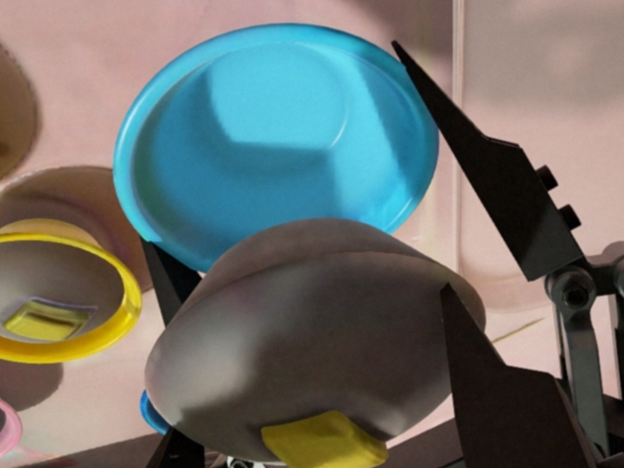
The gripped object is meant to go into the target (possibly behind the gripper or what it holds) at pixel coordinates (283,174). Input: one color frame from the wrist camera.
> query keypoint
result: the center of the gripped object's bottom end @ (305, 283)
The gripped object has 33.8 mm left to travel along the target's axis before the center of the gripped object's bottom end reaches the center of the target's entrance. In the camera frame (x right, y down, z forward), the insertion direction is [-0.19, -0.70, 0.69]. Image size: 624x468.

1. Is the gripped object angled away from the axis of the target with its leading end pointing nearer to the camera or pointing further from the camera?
nearer

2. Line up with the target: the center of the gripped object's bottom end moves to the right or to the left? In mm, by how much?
right, 0.6 mm
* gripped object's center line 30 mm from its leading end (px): (335, 421)
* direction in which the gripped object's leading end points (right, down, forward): [-0.20, -0.74, 0.64]
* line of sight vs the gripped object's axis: 54°
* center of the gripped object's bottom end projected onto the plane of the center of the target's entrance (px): (281, 175)
